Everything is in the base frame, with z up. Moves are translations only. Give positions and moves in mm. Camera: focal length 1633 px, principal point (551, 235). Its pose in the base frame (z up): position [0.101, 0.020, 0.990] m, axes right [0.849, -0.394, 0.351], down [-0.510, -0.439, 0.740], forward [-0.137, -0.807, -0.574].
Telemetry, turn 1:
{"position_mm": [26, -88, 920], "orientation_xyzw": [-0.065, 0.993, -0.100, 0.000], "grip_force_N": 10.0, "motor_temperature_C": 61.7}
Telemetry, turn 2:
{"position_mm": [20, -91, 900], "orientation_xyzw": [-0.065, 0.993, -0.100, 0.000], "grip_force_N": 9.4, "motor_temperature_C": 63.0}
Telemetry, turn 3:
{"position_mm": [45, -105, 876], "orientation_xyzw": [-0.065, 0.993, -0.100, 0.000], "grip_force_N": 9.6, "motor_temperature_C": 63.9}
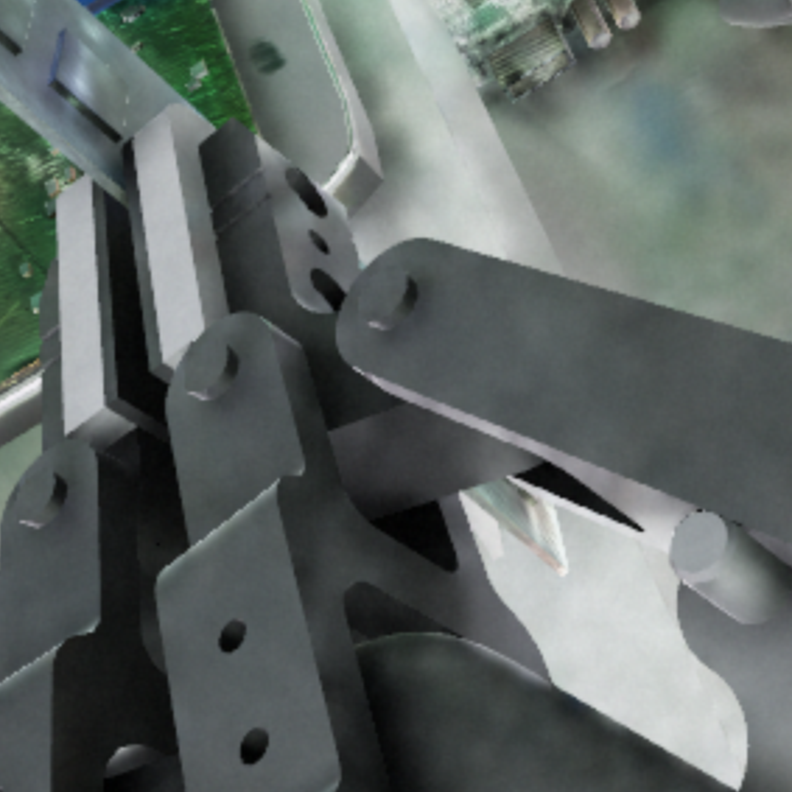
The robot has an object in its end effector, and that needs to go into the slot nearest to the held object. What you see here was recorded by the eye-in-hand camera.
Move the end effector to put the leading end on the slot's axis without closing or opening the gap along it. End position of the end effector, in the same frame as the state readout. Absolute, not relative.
[33, -105, 861]
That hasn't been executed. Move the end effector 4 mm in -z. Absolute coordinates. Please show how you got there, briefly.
Now at [45, -105, 876]
Move by [0, 0, -4]
x: 45 + 0 = 45
y: -105 + 0 = -105
z: 876 - 4 = 872
=> [45, -105, 872]
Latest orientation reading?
[-0.065, 0.993, -0.100, 0.000]
